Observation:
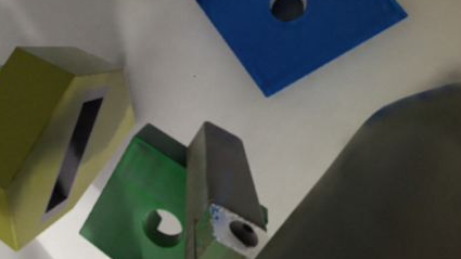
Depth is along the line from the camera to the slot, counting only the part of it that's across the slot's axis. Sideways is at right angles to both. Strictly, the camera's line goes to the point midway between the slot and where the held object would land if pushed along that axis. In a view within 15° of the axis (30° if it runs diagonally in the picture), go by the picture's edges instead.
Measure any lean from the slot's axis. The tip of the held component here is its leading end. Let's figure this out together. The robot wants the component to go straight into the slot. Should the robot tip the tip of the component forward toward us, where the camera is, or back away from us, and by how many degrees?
Back away from us, 7 degrees.
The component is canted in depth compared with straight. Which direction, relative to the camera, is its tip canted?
Toward the camera
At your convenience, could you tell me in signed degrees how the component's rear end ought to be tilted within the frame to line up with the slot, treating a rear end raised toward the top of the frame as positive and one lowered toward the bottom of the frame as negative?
+5°
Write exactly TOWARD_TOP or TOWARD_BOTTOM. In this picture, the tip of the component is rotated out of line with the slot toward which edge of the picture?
TOWARD_TOP
